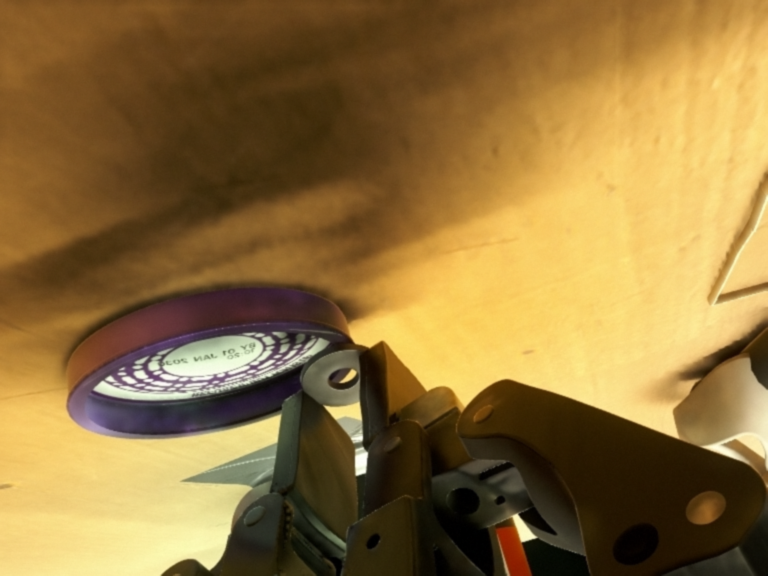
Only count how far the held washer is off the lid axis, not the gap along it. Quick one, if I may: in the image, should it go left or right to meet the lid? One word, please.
left

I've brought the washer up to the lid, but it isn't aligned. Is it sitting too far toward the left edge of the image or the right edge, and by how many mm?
The right edge, 28.5 mm

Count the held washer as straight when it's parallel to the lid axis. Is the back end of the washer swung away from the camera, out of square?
No

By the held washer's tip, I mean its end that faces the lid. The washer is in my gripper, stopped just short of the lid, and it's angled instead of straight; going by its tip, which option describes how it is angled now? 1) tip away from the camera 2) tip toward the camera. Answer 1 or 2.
1

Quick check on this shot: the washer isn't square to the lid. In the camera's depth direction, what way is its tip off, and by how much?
Away from the camera, 22°

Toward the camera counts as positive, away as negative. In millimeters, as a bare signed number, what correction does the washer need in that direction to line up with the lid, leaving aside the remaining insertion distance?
-2.7

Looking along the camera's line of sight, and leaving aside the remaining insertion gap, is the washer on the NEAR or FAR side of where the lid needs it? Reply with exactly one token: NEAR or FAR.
NEAR

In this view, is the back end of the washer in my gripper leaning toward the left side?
Yes

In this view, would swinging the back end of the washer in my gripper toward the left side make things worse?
Yes

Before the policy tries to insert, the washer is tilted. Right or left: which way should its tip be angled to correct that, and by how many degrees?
Left, 2 degrees
